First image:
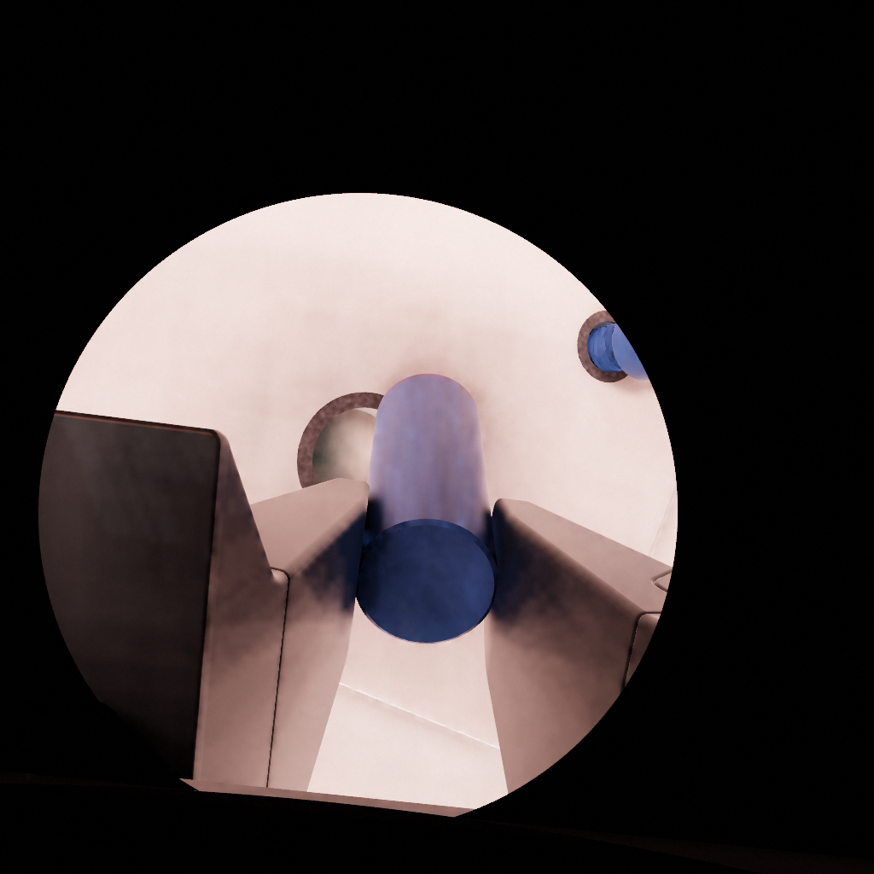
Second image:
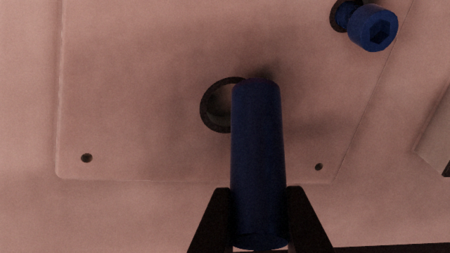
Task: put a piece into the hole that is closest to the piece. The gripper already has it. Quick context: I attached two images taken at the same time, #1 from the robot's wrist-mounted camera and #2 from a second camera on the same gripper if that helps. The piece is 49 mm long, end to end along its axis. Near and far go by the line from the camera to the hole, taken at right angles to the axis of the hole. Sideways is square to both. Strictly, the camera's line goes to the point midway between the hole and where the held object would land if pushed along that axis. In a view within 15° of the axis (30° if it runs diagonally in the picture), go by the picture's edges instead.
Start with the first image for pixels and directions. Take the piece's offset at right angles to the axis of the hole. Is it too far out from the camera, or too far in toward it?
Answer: Too far out from the camera, 8.1 mm.
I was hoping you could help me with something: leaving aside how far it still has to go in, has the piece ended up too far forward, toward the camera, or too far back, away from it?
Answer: back
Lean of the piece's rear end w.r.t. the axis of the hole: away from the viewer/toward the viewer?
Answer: Toward
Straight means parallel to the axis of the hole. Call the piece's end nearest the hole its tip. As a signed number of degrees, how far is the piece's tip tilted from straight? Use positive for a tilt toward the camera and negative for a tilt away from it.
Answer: -22°
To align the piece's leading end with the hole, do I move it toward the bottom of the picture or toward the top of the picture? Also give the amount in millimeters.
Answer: Down, 6.3 mm
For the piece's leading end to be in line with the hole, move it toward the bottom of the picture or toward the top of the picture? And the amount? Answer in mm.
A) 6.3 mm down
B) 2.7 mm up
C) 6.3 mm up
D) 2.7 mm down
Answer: A
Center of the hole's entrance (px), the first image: (365, 461)
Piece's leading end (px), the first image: (427, 421)
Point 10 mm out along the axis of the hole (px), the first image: (386, 462)
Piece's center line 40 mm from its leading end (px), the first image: (427, 545)
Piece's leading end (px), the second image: (255, 91)
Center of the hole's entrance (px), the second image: (230, 106)
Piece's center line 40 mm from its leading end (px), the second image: (259, 209)
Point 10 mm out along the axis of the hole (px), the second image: (239, 120)
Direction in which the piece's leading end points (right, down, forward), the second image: [0.02, -0.85, 0.52]
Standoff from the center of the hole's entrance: 6.6 mm
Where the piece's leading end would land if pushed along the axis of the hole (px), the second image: (249, 83)
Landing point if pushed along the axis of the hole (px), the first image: (412, 422)
